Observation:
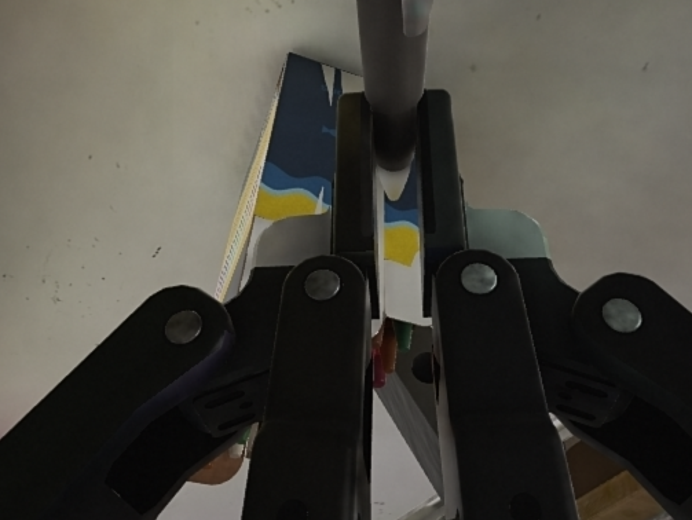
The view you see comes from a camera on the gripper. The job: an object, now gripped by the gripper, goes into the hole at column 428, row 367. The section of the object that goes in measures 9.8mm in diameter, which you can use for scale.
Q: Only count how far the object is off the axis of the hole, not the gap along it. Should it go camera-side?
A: No.
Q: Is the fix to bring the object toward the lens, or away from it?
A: Away from the lens, 10.5 mm.
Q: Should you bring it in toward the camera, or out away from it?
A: Out away from it
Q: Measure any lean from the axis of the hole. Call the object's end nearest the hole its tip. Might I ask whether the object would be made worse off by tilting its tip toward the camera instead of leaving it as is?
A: No
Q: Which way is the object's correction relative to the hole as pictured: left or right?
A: Right
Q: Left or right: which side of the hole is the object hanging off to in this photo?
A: left
